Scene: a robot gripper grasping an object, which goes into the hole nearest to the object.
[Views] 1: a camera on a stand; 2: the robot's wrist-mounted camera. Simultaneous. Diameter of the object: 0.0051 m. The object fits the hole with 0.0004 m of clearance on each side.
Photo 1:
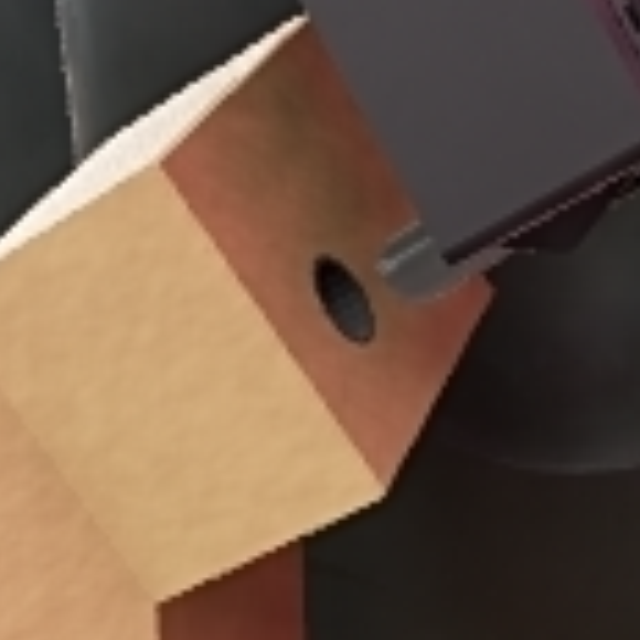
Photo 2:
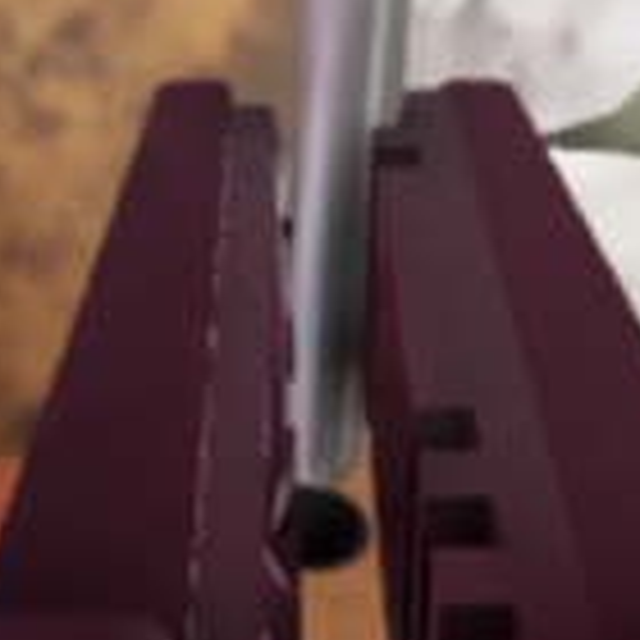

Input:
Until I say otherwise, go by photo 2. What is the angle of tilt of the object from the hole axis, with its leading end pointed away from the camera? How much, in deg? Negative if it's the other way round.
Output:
3

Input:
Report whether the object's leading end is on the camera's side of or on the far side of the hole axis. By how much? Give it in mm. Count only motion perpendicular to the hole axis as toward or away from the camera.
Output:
0 mm
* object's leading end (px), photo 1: [398, 277]
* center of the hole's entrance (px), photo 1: [343, 299]
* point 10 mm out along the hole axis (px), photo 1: [463, 234]
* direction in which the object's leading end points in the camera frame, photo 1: [-0.70, 0.47, 0.53]
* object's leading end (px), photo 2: [320, 457]
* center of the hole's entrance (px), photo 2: [310, 527]
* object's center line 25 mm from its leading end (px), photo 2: [353, 56]
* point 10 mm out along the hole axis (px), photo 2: [322, 382]
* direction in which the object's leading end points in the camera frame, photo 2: [-0.04, 0.90, 0.43]
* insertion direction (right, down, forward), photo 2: [-0.04, 0.92, 0.38]
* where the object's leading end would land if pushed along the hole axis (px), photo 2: [315, 521]
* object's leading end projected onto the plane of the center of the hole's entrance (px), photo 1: [345, 306]
